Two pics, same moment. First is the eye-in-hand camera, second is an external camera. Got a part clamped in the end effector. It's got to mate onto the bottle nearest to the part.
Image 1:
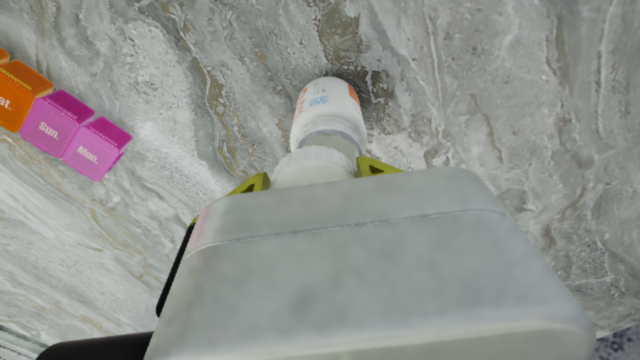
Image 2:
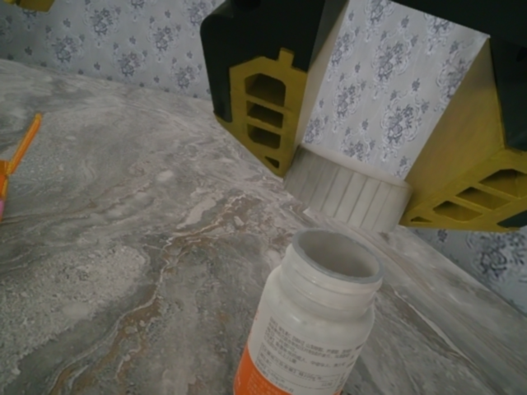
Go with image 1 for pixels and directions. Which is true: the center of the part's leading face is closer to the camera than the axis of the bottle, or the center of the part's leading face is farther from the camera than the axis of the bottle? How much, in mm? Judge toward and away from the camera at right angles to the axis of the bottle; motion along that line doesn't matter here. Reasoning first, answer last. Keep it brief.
Image 1: leading end at [315, 187], bottle at [328, 161]
Image 2: leading end at [337, 204], bottle at [338, 251]
Let g be the gap along the axis, d the offset away from image 1's camera, and s the offset to the right in image 1
s ≈ -6.2 mm
In image 1 it looks 11.9 mm out along the axis: 0.5 g + 0.87 d + 0.03 s = 11.9
In image 2 it looks 15.1 mm out along the axis: 0.9 g - 0.43 d - 0.01 s = 15.1
Solving: g = 18.3 mm, d = 3.4 mm
So: 3.4 mm farther
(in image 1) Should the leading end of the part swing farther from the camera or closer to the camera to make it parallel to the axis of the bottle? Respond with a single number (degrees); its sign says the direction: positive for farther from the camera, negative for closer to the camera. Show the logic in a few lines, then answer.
If it were straight, the part would be seen about 34° from end-on
It's seen about 27° from end-on
Its tail end leans 34 - 27 = 7° closer to the camera, so its leading end points farther from the camera
So: -7
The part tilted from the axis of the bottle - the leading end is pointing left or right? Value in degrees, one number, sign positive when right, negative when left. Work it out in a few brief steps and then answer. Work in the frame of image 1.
Leading end at [315, 187]
10 mm back along its center line: [315, 197]
If it were straight, that would be at [314, 199]
The difference has a component of 0.9 px right
At about 2.26 px/mm, that's 0.9 / 2.26 = 0.4 mm
Its tail end leans asin(0.4 / 10) = 2° that way, so its leading end points left
So: -2
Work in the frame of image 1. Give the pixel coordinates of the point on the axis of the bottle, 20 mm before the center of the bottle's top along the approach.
[328, 183]
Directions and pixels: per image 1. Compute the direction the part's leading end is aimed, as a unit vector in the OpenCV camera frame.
[-0.02, -0.43, 0.90]
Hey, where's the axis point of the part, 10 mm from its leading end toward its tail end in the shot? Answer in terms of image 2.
[348, 178]
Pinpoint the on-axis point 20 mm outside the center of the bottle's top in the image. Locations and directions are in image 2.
[357, 203]
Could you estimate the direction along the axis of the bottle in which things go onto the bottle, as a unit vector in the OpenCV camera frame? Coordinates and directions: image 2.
[-0.26, 0.89, 0.36]
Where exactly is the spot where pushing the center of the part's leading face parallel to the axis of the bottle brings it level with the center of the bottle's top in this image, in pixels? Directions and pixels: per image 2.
[320, 248]
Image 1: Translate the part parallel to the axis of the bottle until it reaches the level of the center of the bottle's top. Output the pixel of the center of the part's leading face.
[316, 167]
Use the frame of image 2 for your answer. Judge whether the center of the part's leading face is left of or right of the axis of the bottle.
left
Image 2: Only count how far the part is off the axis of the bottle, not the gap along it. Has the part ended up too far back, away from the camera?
No
